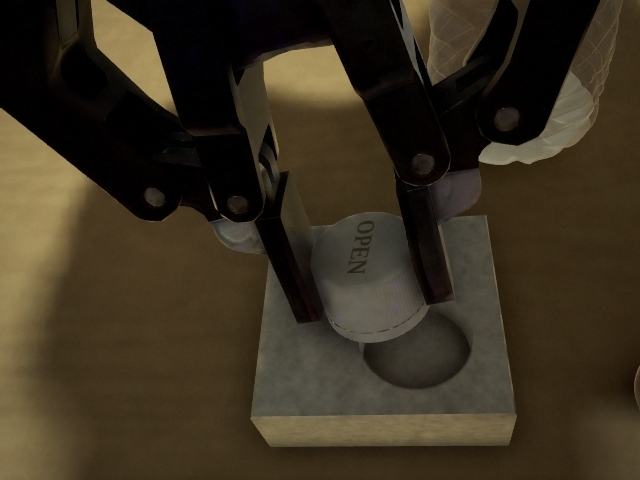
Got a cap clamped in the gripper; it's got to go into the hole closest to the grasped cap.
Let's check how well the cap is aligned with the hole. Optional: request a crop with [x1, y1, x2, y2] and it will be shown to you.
[270, 150, 540, 420]
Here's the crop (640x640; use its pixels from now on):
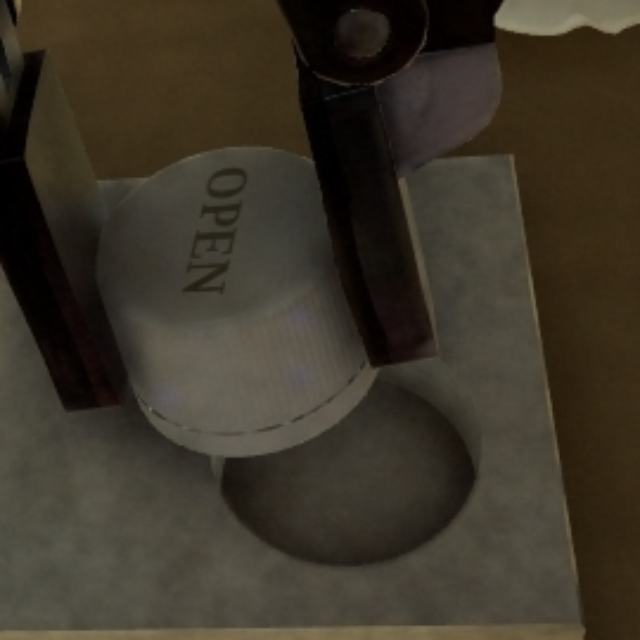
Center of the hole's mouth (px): [343, 439]
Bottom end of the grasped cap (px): [257, 354]
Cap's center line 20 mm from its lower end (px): [217, 237]
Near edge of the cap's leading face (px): [263, 455]
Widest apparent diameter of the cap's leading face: 257 px
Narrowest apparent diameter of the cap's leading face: 185 px
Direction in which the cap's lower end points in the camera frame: [0.28, 0.72, 0.63]
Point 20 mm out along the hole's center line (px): [336, 352]
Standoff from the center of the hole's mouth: 4.0 mm
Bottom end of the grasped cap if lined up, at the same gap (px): [342, 422]
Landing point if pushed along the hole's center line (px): [260, 370]
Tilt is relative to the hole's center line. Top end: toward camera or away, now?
away
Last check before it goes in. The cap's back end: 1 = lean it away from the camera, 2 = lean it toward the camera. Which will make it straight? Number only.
2
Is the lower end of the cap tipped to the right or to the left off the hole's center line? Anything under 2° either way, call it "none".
Right
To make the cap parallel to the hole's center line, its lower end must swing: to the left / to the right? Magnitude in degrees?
Left, 7.1°
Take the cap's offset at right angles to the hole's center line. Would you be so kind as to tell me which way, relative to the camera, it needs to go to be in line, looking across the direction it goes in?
Toward the camera
